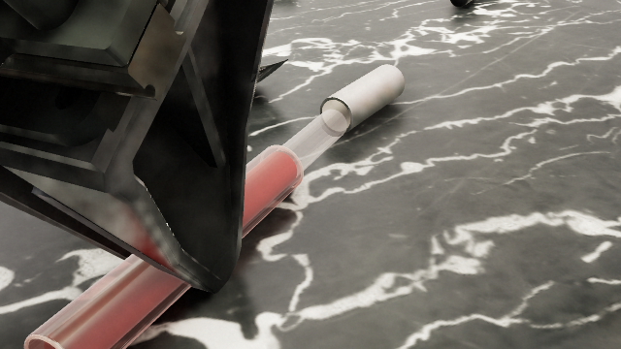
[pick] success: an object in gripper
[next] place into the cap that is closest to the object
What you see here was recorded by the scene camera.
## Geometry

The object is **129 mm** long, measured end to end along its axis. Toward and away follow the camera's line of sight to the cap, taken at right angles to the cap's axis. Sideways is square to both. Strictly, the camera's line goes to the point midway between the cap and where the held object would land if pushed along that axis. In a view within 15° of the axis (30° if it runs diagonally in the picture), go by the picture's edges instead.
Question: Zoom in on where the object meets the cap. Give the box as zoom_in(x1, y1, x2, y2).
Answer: zoom_in(260, 70, 370, 180)
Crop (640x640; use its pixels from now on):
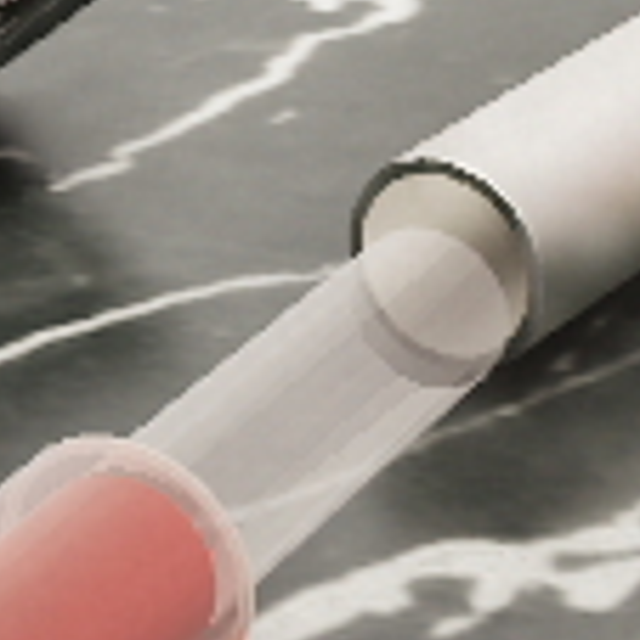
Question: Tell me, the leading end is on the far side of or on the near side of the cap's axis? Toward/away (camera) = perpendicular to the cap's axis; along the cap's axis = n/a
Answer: Far side
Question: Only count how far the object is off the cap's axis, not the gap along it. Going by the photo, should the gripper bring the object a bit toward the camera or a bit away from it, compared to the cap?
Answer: A bit toward the camera, 1.2 mm.
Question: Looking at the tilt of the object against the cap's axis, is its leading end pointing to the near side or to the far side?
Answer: Far side
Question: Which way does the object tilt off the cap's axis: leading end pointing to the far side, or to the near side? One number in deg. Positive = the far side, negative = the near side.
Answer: +5.9
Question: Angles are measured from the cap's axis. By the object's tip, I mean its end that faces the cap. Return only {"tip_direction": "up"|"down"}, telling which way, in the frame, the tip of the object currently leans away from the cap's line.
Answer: {"tip_direction": "up"}
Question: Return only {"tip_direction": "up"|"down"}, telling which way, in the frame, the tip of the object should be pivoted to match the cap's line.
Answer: {"tip_direction": "down"}
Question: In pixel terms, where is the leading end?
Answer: (429, 308)
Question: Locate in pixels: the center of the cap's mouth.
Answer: (443, 266)
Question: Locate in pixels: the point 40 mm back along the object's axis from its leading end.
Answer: (97, 592)
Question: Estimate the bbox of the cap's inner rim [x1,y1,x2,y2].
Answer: [363, 173, 527, 356]
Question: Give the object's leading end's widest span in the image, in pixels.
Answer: 171 px
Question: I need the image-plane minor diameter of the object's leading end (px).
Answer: 141 px
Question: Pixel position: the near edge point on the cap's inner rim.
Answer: (508, 223)
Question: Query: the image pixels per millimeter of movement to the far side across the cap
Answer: 12.7
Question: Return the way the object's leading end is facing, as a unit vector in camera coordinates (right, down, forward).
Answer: [0.46, -0.43, 0.77]
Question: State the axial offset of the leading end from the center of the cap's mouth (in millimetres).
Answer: 1.8 mm
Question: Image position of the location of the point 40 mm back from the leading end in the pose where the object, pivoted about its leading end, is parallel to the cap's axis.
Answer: (18, 577)
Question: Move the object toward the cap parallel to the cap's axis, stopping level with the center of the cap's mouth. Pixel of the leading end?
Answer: (446, 297)
